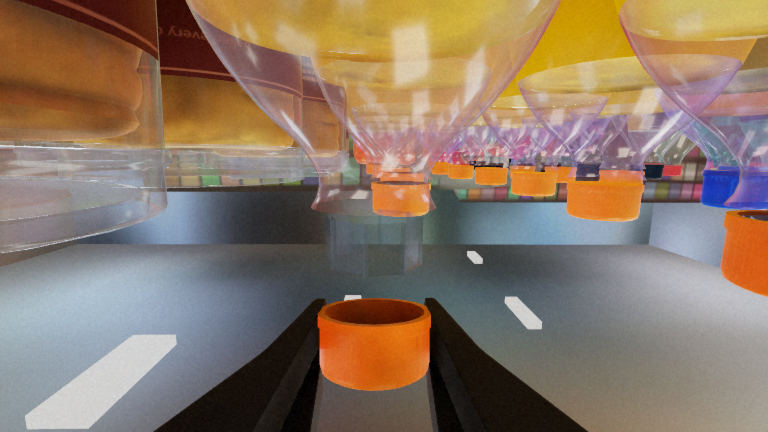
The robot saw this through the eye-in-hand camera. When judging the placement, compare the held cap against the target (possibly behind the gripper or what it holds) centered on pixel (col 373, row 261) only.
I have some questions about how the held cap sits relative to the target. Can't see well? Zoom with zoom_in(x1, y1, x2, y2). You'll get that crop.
zoom_in(290, 220, 480, 410)
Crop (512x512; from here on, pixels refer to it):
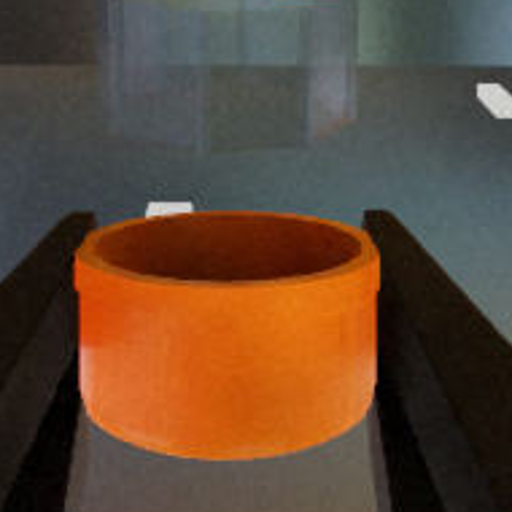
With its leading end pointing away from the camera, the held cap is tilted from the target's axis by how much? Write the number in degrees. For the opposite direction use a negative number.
9.9
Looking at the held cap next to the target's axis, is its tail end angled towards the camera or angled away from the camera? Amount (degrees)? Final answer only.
Towards, 9.9°
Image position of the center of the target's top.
(225, 112)
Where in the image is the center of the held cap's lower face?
(228, 243)
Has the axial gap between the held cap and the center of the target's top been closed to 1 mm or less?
No
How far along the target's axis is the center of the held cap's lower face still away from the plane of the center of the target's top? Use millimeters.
14 mm
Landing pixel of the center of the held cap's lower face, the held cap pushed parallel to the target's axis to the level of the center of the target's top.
(229, 112)
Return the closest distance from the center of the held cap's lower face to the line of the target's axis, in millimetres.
0 mm
